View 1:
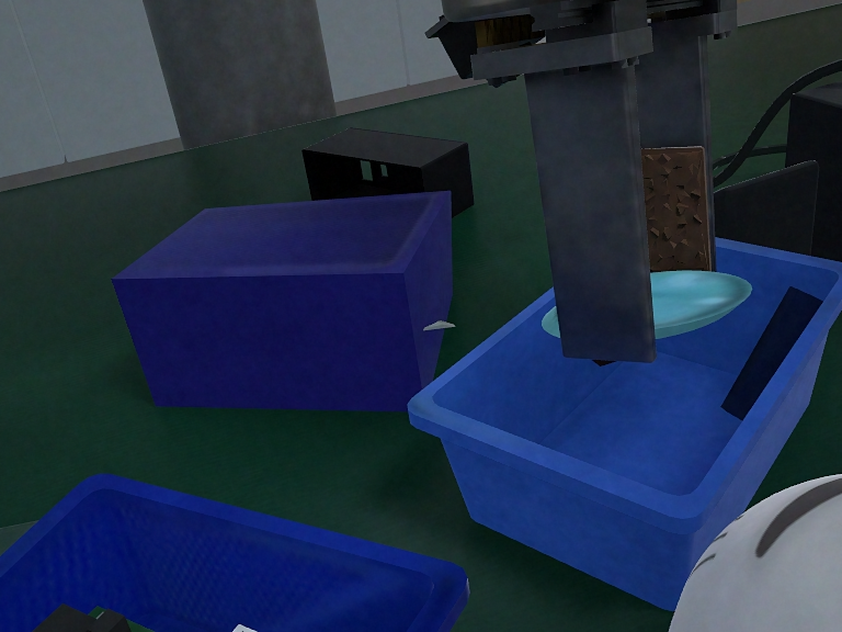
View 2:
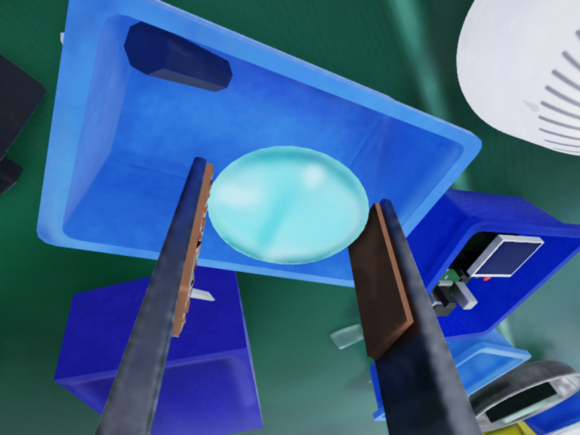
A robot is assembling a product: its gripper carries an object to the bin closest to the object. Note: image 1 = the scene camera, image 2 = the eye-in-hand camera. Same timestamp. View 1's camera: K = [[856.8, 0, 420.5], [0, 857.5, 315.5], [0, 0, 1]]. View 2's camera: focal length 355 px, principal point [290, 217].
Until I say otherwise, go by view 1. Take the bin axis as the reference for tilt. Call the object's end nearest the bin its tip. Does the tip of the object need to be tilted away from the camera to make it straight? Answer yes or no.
yes
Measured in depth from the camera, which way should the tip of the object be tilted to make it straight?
Away from the camera
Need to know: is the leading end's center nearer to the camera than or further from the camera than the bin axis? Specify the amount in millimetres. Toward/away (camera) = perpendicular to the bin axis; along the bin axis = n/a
nearer, 1 mm
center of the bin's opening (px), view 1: [654, 334]
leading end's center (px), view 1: [638, 310]
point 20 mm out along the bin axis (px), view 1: [655, 279]
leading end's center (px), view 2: [287, 215]
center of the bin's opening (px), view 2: [278, 189]
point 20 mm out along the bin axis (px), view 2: [290, 224]
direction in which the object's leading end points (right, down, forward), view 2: [-0.04, -0.74, 0.67]
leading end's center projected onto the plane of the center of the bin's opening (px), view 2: [281, 199]
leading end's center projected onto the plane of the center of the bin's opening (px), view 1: [638, 336]
